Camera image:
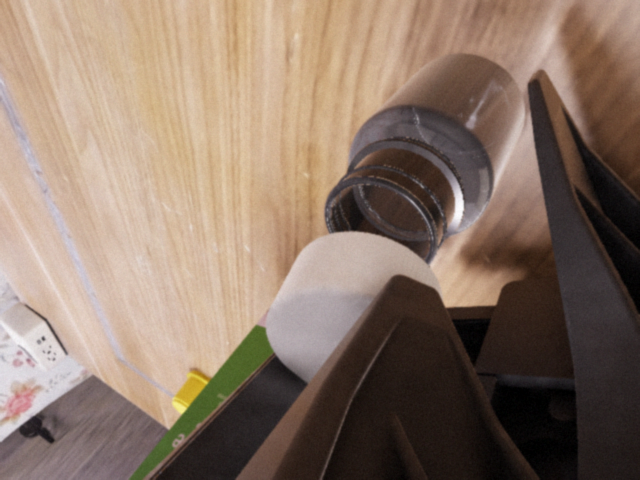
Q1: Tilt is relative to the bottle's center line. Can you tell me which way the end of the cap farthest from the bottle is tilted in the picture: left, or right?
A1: Right

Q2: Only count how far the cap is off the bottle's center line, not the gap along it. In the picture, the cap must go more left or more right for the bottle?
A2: More left

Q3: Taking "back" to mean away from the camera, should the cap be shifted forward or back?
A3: forward

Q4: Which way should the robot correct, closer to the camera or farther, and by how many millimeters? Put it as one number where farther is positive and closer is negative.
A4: -2 mm

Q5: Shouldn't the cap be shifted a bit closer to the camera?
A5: Yes

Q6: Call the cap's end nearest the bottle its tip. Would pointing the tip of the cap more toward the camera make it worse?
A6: No

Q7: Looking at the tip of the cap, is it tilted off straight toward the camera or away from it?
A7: Away

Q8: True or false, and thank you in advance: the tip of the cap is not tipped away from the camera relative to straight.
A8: False
